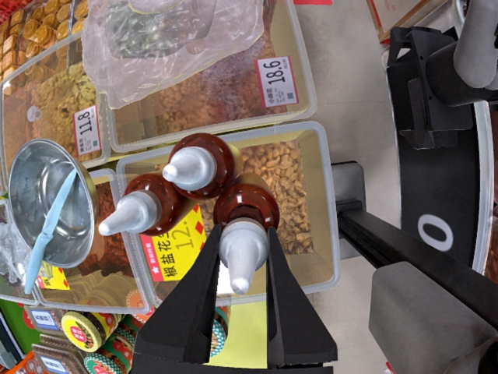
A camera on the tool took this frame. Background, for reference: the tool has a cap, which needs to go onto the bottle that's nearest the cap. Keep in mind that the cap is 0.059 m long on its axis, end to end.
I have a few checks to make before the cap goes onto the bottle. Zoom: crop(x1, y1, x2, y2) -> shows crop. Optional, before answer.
crop(200, 200, 320, 320)
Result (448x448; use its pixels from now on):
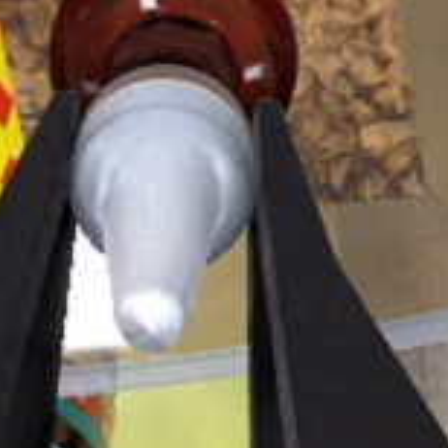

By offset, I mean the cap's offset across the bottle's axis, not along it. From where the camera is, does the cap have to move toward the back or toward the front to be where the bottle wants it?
front

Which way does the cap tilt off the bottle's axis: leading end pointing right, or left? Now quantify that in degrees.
1 degree left

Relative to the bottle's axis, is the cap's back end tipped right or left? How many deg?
1 degree right

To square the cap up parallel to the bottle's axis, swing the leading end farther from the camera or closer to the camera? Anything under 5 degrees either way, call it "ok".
ok
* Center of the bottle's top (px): (166, 109)
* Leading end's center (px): (165, 146)
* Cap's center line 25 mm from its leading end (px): (161, 206)
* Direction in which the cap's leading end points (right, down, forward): [0.01, -0.13, 0.99]
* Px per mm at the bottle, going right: 6.1
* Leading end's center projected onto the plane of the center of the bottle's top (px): (166, 140)
